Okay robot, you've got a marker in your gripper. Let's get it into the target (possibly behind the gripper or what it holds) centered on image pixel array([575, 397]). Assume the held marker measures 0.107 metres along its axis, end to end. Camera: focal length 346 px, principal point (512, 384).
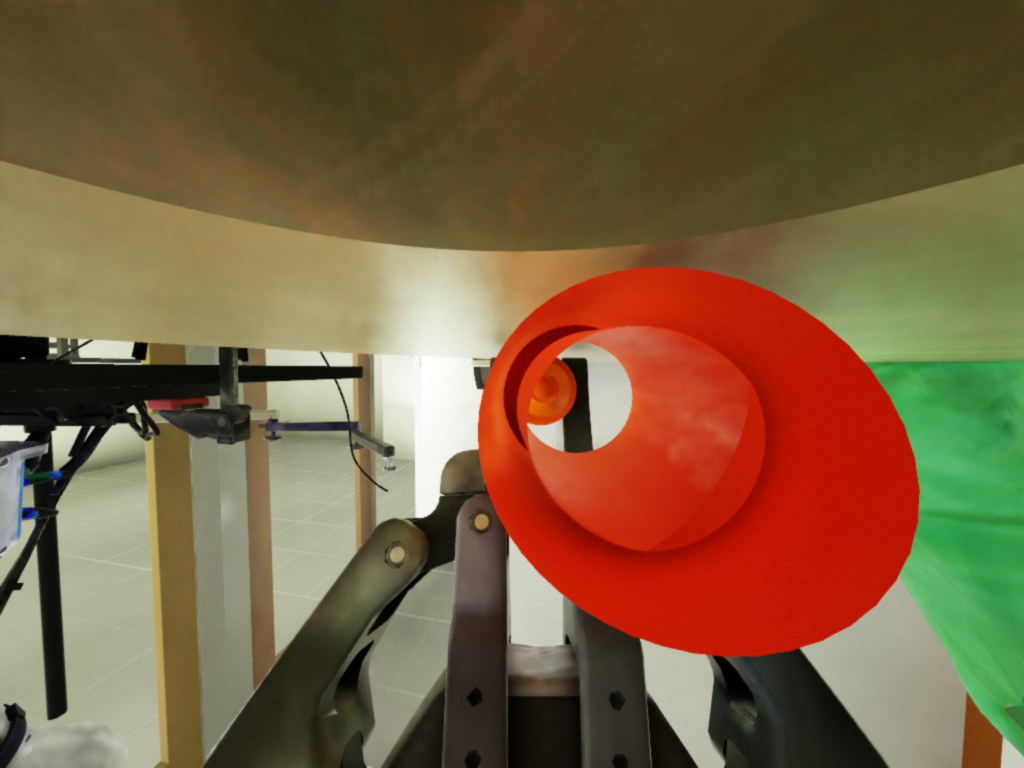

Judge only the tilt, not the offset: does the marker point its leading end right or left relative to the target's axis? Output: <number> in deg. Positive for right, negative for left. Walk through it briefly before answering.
Leading end at (545, 387)
50 mm back along its center line: (535, 390)
If it were straight, that would be at (537, 379)
The difference has a component of 2.1 px left
At about 3.07 px/mm, that's 2.1 / 3.07 = 0.7 mm
Its back end leans asin(0.7 / 50) = 1° that way, so its leading end points right
Answer: +1
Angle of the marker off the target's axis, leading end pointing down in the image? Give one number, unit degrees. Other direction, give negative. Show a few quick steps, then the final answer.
Leading end at (545, 387)
50 mm back along its center line: (535, 390)
If it were straight, that would be at (537, 379)
The difference has a component of 11.0 px down in the image
At about 3.06 px/mm, that's 11.0 / 3.06 = 3.6 mm
Its back end leans asin(3.6 / 50) = 4° that way, so its leading end points up in the image
Answer: -4
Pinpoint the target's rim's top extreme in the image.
(575, 341)
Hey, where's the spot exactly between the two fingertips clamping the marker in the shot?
(535, 371)
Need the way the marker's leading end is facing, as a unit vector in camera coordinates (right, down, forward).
[-0.03, -0.03, -1.00]
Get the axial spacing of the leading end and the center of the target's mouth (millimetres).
25.0 mm
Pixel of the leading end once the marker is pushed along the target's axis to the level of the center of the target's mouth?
(556, 398)
